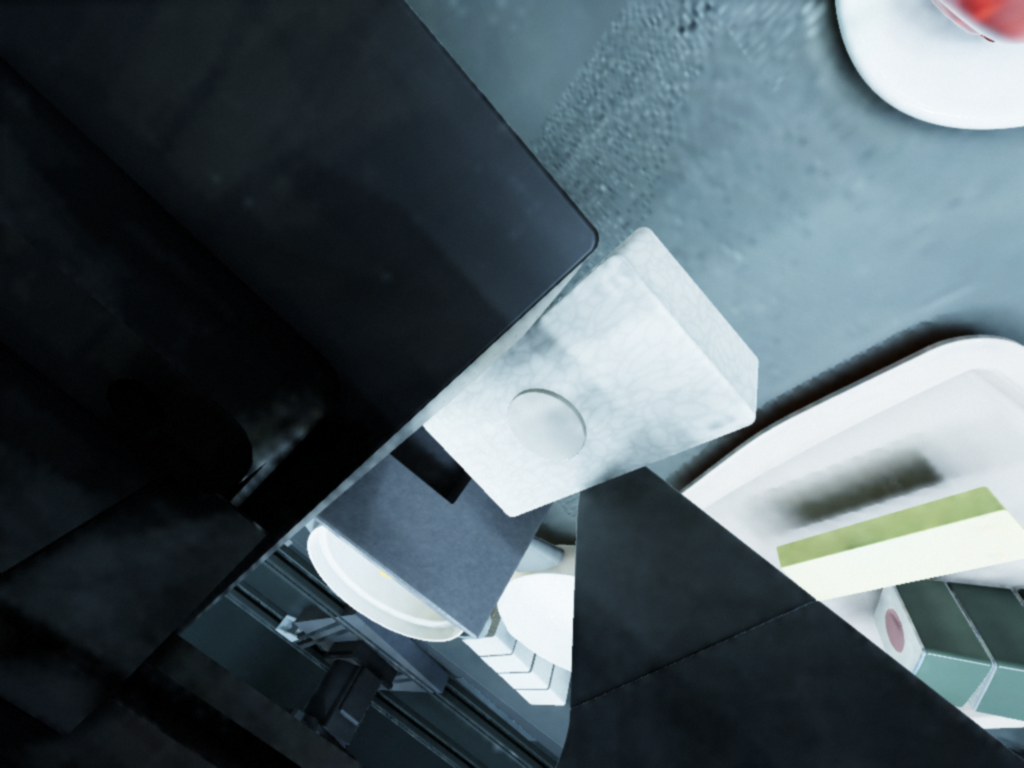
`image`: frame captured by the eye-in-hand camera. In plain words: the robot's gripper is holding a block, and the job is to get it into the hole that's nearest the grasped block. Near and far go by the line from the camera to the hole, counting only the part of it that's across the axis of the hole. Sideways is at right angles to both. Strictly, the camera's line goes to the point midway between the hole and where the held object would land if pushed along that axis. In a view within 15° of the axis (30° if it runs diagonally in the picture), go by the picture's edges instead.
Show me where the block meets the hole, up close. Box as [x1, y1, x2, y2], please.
[280, 110, 840, 670]
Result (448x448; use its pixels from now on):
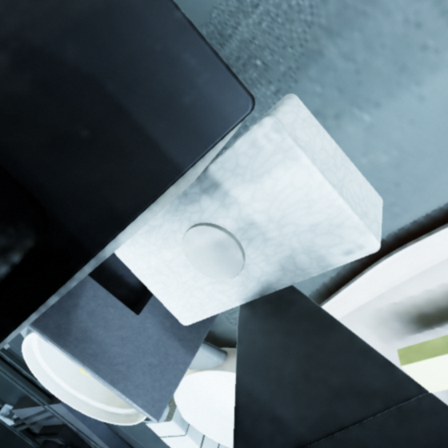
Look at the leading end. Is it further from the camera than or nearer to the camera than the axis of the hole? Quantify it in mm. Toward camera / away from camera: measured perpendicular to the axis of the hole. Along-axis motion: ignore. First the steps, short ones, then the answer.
Leading end at x=163, y=271, hole at x=120, y=270
Gap along the axis ≈ 33.4 mm
Pushed straight in, it lands at x=136, y=284
Its miss has a component of 7.0 px further from the camera
Scale that way ≈ 2.16 px/mm
Offset = 7.0 / 2.16 = 3.2 mm
Final answer: 3.2 mm further
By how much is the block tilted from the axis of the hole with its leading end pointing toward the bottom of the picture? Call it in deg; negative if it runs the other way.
+3
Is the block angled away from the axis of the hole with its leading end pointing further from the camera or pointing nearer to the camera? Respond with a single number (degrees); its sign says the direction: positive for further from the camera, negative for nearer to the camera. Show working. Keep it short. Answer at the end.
If it were straight, the block would be seen about 24° from end-on
It's seen about 38° from end-on
Its tail end leans 38 - 24 = 14° further from the camera, so its leading end points nearer to the camera
Final answer: -14
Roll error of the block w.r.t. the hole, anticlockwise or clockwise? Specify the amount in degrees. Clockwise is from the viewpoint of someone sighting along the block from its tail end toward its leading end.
6° clockwise
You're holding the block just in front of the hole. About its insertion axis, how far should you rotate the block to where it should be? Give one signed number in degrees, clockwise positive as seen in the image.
-6°
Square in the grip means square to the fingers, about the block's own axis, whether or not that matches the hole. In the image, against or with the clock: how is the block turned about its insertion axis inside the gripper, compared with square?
with the clock
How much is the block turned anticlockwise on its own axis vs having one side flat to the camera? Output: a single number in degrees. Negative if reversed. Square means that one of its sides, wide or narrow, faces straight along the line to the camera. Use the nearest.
+15
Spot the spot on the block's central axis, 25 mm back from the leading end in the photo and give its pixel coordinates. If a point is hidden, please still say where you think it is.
x=205, y=244
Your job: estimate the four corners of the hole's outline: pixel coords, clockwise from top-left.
x=103, y=226, x=164, y=278, x=138, y=315, x=71, y=261
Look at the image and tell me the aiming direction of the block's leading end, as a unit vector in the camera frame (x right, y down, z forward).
[-0.58, 0.45, 0.68]
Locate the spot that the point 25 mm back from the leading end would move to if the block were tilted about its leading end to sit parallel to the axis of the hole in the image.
x=193, y=256
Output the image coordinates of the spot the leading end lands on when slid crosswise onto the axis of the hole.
x=144, y=253
